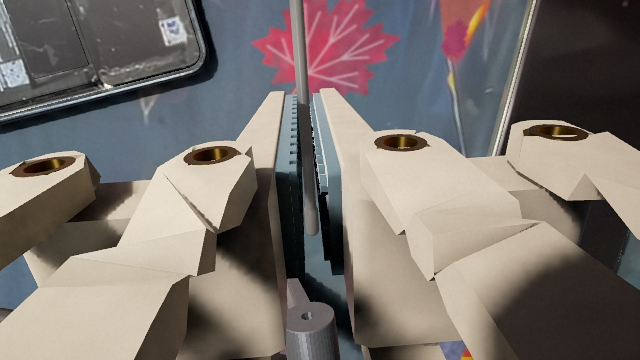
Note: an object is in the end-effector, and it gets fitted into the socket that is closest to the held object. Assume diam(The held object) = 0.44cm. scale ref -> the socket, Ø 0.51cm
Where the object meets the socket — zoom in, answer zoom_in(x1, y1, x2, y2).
zoom_in(210, 100, 470, 360)
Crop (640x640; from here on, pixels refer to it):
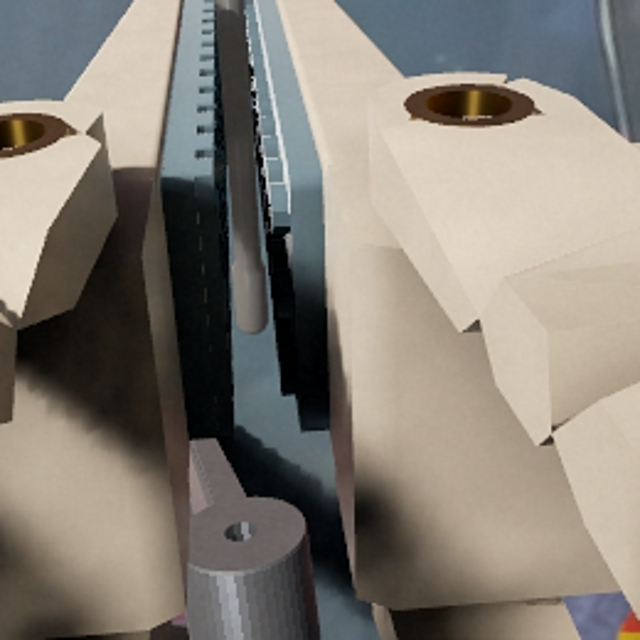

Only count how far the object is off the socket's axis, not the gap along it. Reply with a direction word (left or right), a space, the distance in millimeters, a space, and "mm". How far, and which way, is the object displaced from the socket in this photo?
right 6 mm

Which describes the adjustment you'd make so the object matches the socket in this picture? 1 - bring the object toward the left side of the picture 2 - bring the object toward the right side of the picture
1

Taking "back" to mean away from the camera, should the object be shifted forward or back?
back

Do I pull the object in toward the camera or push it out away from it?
Push it out away from the camera, 10 mm.

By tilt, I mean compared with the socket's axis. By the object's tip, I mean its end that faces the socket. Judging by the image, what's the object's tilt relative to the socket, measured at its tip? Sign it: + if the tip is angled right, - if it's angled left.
-3°

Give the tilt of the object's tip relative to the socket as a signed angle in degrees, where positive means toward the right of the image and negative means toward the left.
-3°

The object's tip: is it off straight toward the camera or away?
Away, by 16°.

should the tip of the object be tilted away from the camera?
no
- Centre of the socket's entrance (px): (240, 531)
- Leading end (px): (253, 327)
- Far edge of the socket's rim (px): (239, 522)
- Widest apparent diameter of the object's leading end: 33 px
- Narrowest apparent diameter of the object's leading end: 19 px
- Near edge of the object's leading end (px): (254, 336)
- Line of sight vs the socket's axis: 59 degrees
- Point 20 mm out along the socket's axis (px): (223, 407)
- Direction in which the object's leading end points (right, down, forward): [0.05, 0.89, 0.45]
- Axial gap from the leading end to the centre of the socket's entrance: 0.035 m
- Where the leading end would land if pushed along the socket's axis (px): (284, 566)
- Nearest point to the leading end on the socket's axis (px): (209, 308)
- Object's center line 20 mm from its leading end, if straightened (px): (233, 178)
